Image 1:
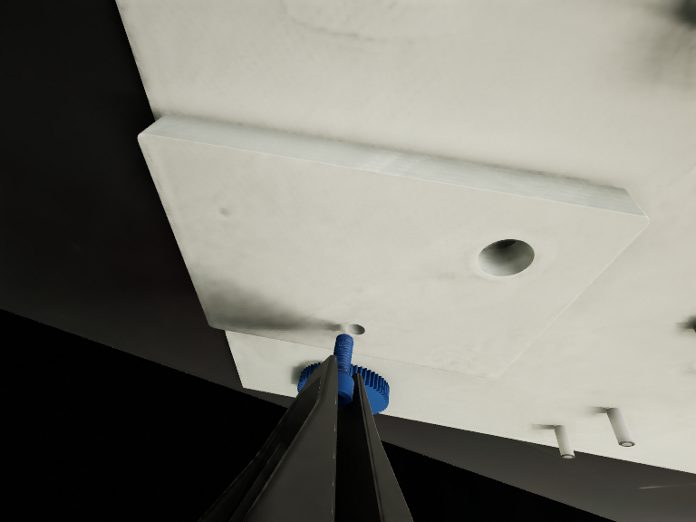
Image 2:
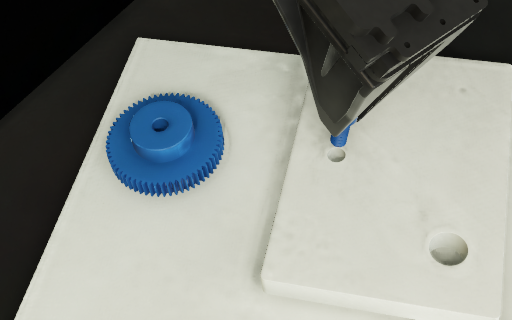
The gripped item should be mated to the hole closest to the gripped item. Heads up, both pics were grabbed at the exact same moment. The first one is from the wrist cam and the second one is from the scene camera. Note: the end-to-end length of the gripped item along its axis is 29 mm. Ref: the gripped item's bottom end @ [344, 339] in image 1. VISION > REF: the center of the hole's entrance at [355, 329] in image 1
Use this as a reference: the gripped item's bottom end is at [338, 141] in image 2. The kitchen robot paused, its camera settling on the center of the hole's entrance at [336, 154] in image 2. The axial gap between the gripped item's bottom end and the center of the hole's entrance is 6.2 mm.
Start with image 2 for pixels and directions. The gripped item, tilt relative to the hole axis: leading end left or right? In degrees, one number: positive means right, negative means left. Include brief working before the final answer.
Leading end at [338, 141]
10 mm back along its center line: [340, 129]
If it were straight, that would be at [338, 128]
The difference has a component of 2.7 px right
At about 2.06 px/mm, that's 2.7 / 2.06 = 1.3 mm
Its tail end leans asin(1.3 / 10) = 7° that way, so its leading end points left
Answer: -7
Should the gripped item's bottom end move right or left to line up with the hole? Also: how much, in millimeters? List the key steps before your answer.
Leading end at [338, 141], hole at [336, 154]
Gap along the axis ≈ 6.2 mm
Pushed straight in, it lands at [338, 148]
Its miss has a component of 1.7 px right
Scale that way ≈ 2.0 px/mm
Offset = 1.7 / 2.0 = 0.8 mm
Answer: 0.8 mm left
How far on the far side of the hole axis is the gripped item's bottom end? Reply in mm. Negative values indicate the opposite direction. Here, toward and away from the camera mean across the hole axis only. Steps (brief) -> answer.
Image 2: leading end at [338, 141], hole at [336, 154]
Image 1: leading end at [344, 339], hole at [355, 329]
Let g be the gap along the axis, d the offset away from image 2's camera, and s the offset to the right in image 2
s ≈ 0.8 mm
In image 2 it looks 6.8 mm out along the axis: 0.59 g + 0.8 d = 6.8
In image 1 it looks 5.1 mm out along the axis: 0.84 g + 0.07 d - 0.53 s = 5.1
Solving: g = 6.3 mm, d = 3.9 mm
Answer: 3.9
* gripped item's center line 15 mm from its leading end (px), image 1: [340, 368]
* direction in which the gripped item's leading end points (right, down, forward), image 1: [0.12, -0.61, 0.78]
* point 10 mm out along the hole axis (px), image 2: [336, 142]
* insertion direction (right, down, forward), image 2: [0.08, 0.59, 0.80]
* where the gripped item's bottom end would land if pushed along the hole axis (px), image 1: [347, 328]
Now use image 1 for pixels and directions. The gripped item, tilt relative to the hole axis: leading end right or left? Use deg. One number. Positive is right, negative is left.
-1
